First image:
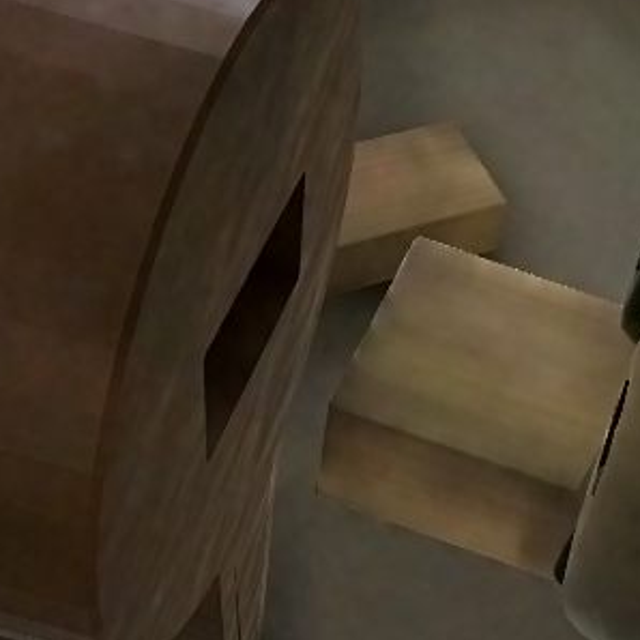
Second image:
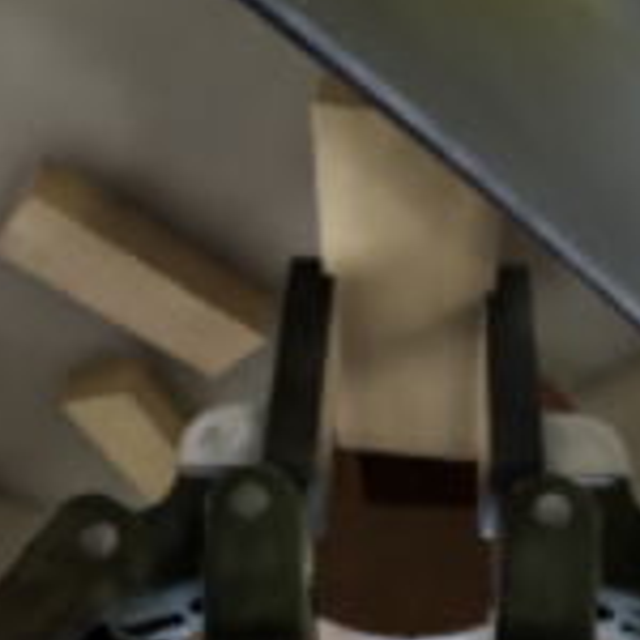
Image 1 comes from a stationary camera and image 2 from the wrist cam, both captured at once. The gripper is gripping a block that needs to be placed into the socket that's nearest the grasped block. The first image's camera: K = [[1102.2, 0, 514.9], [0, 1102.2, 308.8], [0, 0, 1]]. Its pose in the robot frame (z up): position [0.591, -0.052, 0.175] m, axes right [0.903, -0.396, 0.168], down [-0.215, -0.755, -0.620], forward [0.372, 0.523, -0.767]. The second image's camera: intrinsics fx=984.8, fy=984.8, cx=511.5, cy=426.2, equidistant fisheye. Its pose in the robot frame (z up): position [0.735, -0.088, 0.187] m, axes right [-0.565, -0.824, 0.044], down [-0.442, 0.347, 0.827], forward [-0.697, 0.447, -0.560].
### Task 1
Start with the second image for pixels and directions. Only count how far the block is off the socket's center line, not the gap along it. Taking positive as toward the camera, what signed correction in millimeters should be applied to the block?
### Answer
+3.2 mm
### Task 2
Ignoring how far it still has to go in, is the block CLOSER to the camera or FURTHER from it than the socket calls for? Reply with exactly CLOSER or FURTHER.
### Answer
FURTHER
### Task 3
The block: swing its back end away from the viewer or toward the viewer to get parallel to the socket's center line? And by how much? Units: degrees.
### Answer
1 degree toward
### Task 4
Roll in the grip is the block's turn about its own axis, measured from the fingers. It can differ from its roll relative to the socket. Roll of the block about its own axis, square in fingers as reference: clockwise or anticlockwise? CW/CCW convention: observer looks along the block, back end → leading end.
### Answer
Clockwise
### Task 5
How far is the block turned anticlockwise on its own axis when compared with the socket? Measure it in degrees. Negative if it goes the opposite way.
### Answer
-2
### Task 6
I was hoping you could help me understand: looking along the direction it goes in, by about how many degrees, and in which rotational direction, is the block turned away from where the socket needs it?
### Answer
2° clockwise
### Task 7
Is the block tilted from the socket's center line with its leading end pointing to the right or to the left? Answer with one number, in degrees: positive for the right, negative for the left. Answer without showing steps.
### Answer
-4
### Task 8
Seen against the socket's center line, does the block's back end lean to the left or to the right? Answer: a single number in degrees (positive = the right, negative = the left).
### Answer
4
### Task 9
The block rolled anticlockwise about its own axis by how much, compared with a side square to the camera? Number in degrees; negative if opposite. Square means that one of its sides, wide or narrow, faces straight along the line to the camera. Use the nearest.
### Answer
-6
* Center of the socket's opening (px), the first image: (258, 312)
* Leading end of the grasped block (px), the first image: (366, 360)
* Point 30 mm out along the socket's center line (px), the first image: (548, 392)
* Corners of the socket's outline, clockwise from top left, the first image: (305, 167), (299, 277), (206, 466), (203, 357)
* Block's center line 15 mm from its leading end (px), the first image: (505, 408)
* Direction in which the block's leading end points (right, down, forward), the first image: [-0.94, -0.33, 0.03]
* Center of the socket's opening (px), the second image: (415, 470)
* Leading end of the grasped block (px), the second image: (410, 423)
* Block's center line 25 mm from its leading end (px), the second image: (412, 336)
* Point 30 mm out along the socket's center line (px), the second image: (405, 377)
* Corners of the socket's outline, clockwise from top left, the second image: (351, 432), (486, 437), (482, 509), (341, 503)
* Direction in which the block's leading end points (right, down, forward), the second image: [-0.09, 0.58, 0.81]
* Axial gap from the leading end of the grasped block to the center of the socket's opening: 11.4 mm
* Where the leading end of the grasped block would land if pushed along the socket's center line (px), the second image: (414, 456)
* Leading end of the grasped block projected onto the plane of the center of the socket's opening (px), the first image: (259, 330)
